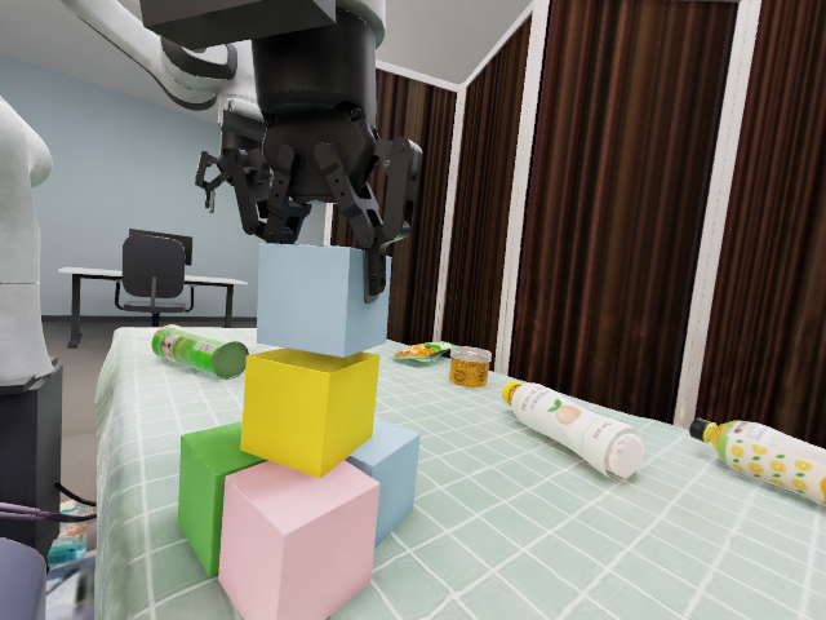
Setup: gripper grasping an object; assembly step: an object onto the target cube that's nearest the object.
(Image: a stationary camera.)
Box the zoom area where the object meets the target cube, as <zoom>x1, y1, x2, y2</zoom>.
<zoom>180, 160, 460, 440</zoom>
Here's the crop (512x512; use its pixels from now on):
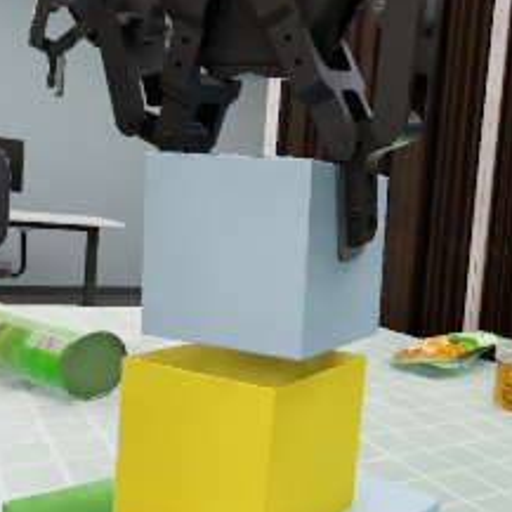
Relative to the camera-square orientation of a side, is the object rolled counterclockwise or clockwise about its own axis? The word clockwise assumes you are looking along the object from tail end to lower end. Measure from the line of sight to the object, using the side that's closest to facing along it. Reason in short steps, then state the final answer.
Across its lower end, its midline runs from x=198, y=325 to x=345, y=346
Square to the camera, that would run from x=178, y=332 to x=353, y=337
So it's rolled about 32° clockwise
Final answer: Clockwise
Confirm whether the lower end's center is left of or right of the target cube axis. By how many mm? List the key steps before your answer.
Lower end at x=268, y=335, target cube at x=254, y=355
Gap along the axis ≈ 9.0 mm
Pushed straight on, it lands at x=267, y=356
Its miss has a component of 12.4 px right
Scale that way ≈ 2.49 px/mm
Offset = 12.4 / 2.49 = 5.0 mm
Final answer: 5.0 mm right
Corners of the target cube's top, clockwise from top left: x=121, y=354, x=239, y=331, x=368, y=355, x=276, y=388
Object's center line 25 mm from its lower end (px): x=271, y=275
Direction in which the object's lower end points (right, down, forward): [-0.07, 0.99, 0.08]
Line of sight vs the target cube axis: 77 deg
